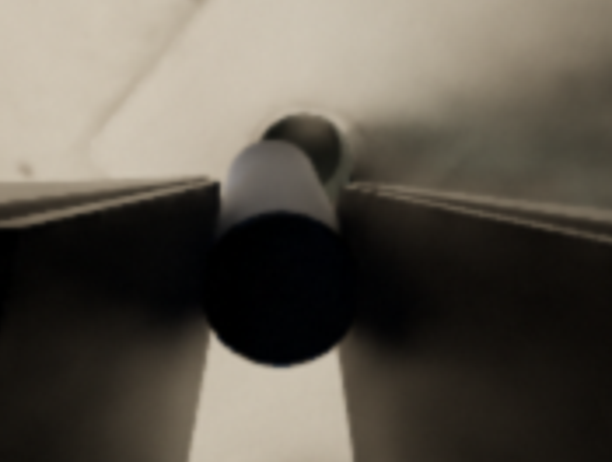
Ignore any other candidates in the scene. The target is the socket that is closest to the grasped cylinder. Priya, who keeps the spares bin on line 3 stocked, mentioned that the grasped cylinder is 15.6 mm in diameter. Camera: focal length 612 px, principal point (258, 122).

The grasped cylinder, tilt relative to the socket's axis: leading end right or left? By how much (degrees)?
1° right

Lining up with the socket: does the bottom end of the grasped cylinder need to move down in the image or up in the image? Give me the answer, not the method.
Up

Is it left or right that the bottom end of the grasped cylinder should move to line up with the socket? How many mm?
5.8 mm right

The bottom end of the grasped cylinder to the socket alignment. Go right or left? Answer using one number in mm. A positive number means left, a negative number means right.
-5.8
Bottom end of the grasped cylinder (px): (271, 183)
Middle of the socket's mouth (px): (303, 162)
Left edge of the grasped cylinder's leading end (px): (226, 183)
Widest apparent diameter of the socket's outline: 98 px
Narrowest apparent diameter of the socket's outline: 96 px
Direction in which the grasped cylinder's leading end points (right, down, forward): [0.00, -0.11, 0.99]
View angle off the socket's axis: 11°
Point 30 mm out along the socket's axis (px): (323, 201)
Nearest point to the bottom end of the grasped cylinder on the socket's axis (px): (304, 163)
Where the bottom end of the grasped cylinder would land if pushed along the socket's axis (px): (270, 181)
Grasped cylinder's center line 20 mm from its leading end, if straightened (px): (275, 211)
